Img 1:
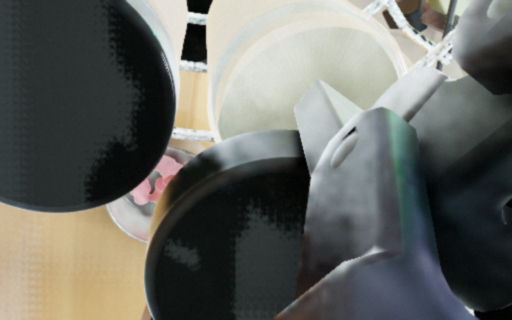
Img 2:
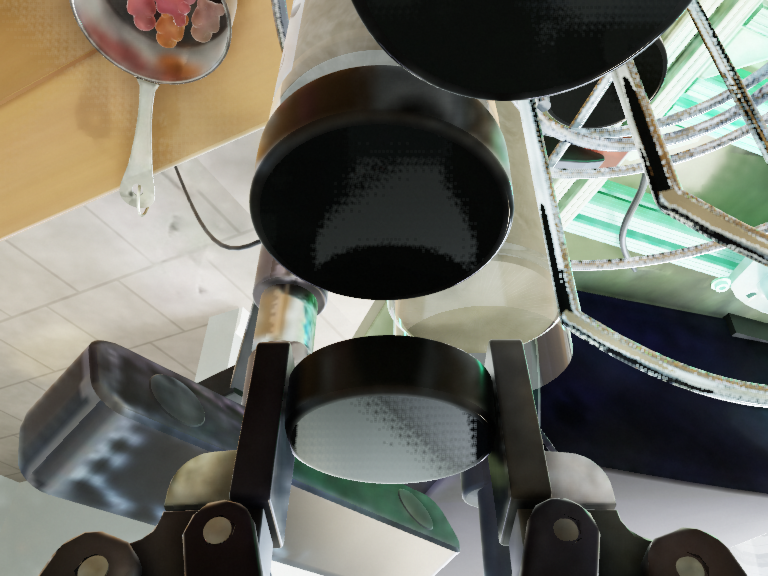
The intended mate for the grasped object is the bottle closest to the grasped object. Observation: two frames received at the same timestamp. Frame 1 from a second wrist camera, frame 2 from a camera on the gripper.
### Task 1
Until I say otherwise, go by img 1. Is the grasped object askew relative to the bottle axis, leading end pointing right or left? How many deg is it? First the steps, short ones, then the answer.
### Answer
Leading end at (272, 241)
10 mm back along its center line: (279, 274)
If it were straight, that would be at (279, 275)
The difference has a component of 0.2 px right
At about 5.92 px/mm, that's 0.2 / 5.92 = 0.0 mm
Its tail end leans asin(0.0 / 10) = 0° that way
Answer: 0°
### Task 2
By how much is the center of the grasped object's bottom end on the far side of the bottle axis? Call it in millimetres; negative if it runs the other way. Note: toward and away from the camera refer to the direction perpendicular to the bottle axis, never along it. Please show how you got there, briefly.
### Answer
Img 1: leading end at (272, 241), bottle at (312, 110)
Img 2: leading end at (390, 391), bottle at (478, 312)
Let g be the gap along the axis, d the offset away from img 1's camera, and s the offset to the right in img 1
s ≈ -15.6 mm
In img 1 it looks 17.8 mm out along the axis: 0.4 g + 0.9 d + 0.17 s = 17.8
In img 2 it looks 16.1 mm out along the axis: 0.81 g + 0.42 d + 0.41 s = 16.1
Solving: g = 20.8 mm, d = 13.5 mm
Answer: +13.5
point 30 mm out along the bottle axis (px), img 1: (348, 177)
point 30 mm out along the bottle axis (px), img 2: (488, 428)
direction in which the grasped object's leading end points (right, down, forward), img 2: [0.01, -0.78, 0.62]
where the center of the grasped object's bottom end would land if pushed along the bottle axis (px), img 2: (391, 315)
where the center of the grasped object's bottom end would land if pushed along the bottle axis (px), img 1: (261, 187)
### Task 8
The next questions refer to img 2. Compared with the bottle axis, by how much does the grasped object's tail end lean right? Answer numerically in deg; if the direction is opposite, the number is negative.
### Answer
+1
